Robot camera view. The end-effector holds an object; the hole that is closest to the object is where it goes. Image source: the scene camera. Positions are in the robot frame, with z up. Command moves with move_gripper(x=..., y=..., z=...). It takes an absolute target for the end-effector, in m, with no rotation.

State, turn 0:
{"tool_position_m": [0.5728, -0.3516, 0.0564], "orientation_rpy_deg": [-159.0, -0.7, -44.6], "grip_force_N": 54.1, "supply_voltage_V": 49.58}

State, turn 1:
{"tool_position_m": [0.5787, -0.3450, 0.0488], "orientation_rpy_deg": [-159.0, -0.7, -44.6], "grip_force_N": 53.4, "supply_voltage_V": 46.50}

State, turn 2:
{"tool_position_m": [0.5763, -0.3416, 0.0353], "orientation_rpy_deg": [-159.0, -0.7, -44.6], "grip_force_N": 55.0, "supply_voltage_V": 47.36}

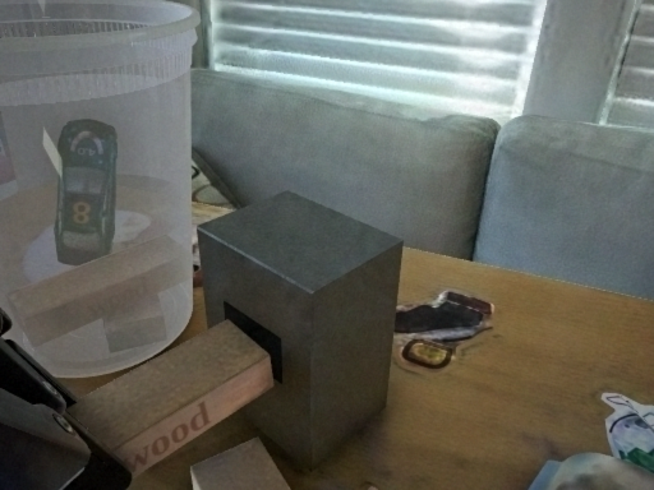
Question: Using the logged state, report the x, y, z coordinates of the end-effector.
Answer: [0.5763, -0.3416, 0.0353]
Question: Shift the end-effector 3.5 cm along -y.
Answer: move_gripper(x=0.5763, y=-0.3766, z=0.0353)
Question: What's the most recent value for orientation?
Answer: [-159.0, -0.7, -44.6]
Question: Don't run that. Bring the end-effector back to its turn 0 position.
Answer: move_gripper(x=0.5728, y=-0.3516, z=0.0564)
